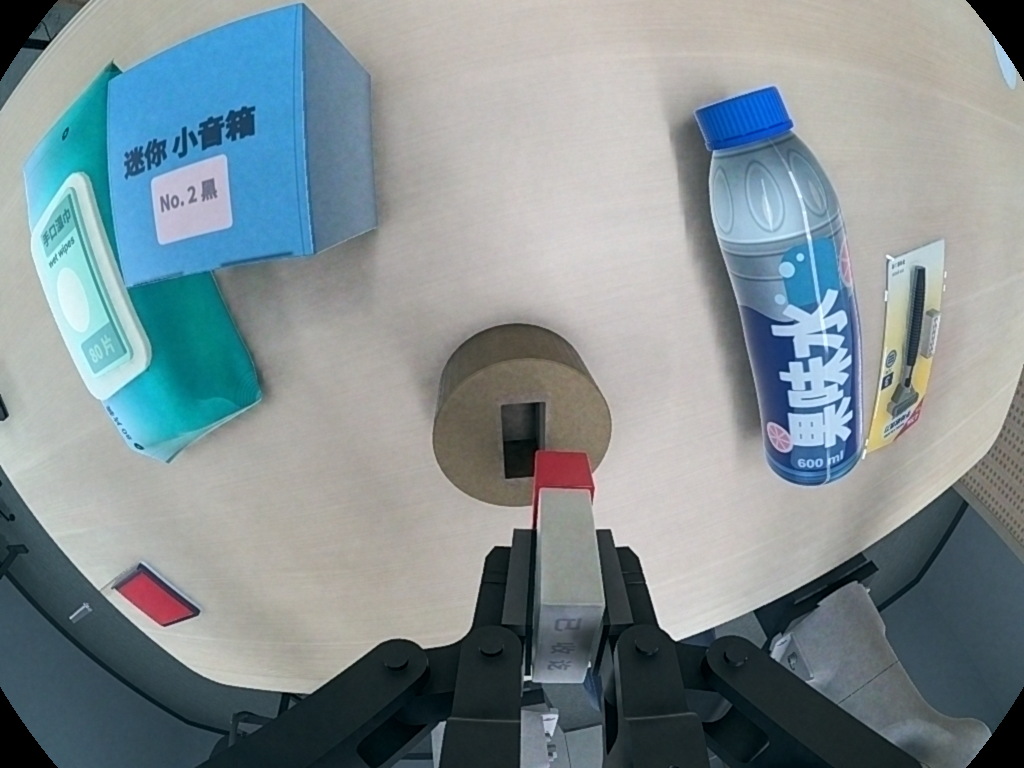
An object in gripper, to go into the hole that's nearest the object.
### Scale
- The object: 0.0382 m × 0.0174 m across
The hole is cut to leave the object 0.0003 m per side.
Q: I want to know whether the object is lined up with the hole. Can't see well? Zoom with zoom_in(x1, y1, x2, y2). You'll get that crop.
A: zoom_in(290, 308, 750, 768)
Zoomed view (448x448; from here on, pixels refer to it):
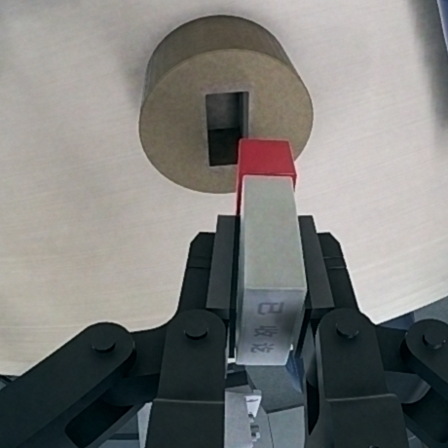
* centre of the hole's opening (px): [228, 131]
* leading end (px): [260, 185]
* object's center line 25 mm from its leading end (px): [263, 229]
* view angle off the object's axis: 34°
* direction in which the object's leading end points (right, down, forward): [0.06, -0.30, 0.95]
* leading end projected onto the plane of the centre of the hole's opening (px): [245, 129]
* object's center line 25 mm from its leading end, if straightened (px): [274, 238]

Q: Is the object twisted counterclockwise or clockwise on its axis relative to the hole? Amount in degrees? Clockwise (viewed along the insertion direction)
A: 4° clockwise

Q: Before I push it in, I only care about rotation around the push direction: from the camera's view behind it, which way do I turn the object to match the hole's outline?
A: Counterclockwise

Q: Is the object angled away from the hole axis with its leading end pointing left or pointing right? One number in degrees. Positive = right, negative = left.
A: 6

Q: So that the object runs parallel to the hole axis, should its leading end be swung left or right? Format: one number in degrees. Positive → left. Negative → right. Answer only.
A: 6

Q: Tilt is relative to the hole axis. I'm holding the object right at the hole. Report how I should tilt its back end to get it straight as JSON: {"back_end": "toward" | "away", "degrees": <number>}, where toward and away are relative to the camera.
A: {"back_end": "away", "degrees": 12}

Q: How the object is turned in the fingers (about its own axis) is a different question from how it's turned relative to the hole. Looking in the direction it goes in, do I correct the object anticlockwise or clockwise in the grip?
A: anticlockwise

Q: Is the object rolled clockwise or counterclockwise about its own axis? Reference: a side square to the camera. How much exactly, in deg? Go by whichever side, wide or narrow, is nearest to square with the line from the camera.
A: 8° clockwise
